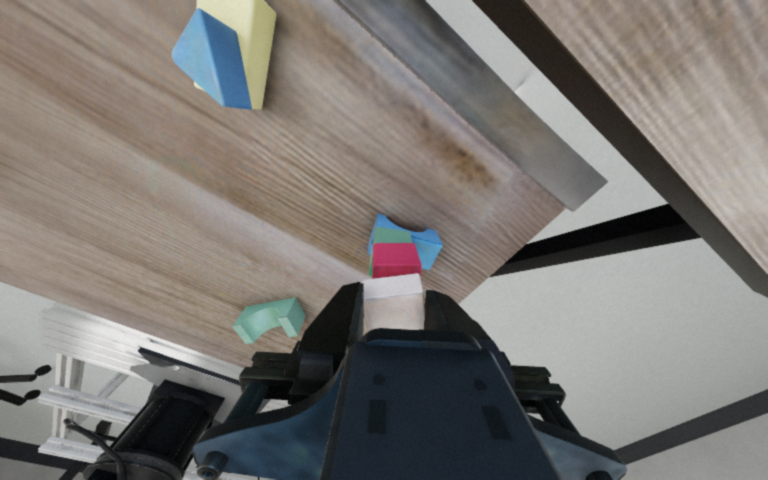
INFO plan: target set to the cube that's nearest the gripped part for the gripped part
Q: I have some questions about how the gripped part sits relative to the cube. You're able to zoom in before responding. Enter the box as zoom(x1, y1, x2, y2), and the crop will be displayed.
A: zoom(320, 220, 440, 340)
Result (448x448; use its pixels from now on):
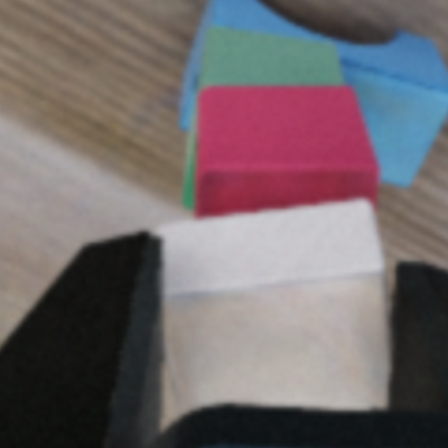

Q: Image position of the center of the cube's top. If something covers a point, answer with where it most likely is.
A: [283, 244]

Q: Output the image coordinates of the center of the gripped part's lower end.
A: [275, 285]

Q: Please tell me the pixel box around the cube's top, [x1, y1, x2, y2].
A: [194, 166, 382, 314]

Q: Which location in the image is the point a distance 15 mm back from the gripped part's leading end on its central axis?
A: [279, 365]

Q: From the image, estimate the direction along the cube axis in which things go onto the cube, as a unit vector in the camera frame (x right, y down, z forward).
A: [-0.01, -0.46, 0.89]

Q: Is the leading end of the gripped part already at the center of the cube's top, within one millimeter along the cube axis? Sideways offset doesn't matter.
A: no

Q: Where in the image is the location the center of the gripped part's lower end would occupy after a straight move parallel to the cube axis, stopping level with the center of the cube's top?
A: [271, 223]

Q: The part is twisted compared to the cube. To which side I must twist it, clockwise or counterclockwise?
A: Clockwise

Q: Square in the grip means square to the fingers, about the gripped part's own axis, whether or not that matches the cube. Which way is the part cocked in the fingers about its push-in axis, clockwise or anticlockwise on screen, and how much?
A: anticlockwise, 12°

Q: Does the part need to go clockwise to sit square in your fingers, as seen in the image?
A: Yes

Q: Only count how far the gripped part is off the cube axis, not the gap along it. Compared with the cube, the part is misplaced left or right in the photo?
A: Left

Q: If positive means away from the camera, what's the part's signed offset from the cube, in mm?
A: -4.6 mm

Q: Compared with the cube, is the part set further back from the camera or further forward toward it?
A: Further forward
